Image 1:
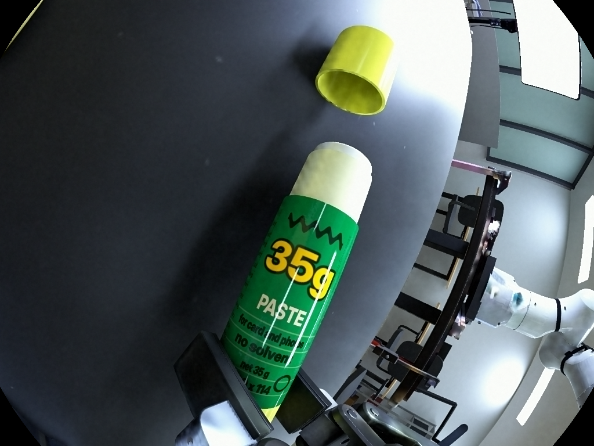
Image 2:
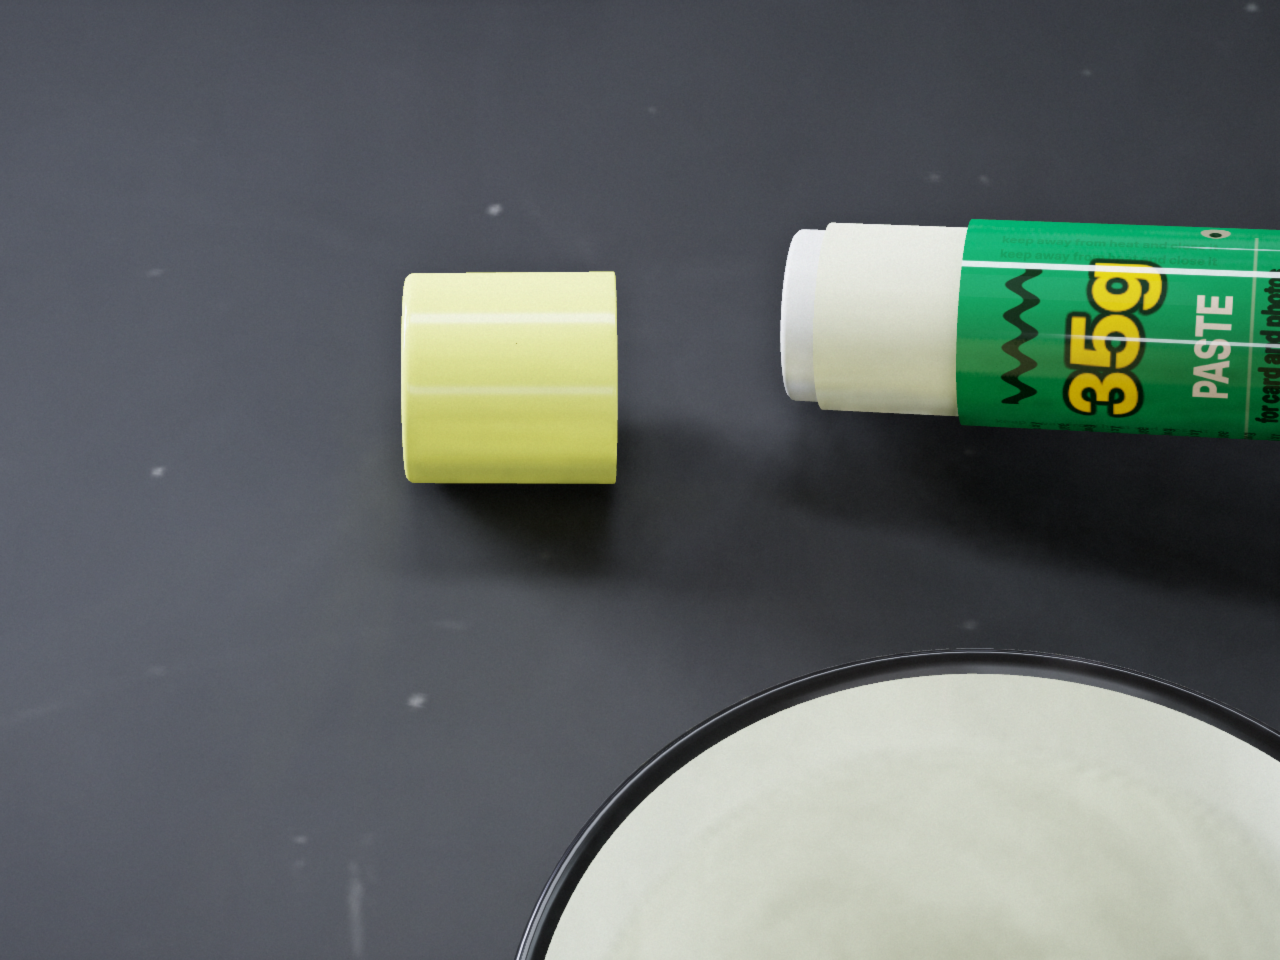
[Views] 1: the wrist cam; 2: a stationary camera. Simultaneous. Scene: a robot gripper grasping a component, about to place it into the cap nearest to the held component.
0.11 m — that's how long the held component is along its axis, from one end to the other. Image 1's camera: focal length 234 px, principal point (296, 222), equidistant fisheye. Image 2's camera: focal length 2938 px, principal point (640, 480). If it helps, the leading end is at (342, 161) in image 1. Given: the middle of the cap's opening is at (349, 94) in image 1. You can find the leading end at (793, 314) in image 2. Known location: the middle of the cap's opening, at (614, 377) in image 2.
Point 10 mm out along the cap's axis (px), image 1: (341, 112)
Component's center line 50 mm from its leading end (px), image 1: (293, 279)
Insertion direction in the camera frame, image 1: [0.39, -0.92, -0.01]
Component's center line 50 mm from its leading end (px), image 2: (1142, 329)
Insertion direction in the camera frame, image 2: [-1.00, 0.00, -0.03]
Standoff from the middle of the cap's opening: 26 mm
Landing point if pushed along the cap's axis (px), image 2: (613, 315)
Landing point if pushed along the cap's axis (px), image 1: (363, 110)
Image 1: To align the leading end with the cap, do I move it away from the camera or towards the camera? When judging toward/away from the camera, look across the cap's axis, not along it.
Towards
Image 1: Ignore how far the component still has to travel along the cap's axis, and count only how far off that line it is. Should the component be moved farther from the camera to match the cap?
No
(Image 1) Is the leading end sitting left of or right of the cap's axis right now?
Right
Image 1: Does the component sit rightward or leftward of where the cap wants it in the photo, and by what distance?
Rightward, 8 mm
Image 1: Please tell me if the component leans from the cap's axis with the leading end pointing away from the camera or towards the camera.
Away
